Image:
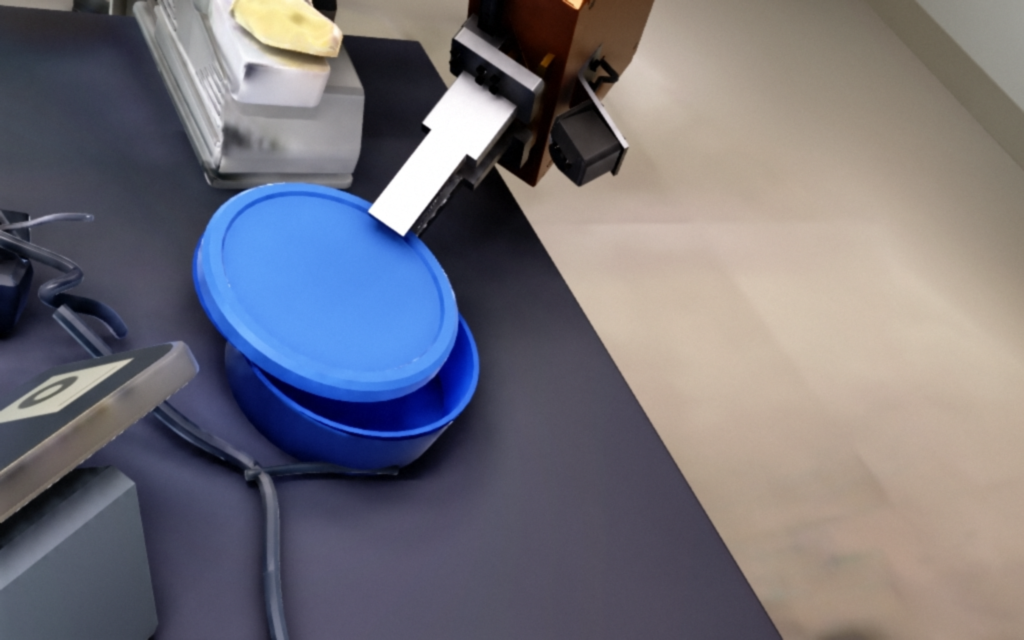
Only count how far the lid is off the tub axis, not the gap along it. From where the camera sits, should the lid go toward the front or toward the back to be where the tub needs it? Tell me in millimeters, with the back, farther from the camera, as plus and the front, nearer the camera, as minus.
-11.6 mm
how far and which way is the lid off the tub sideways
15.4 mm left
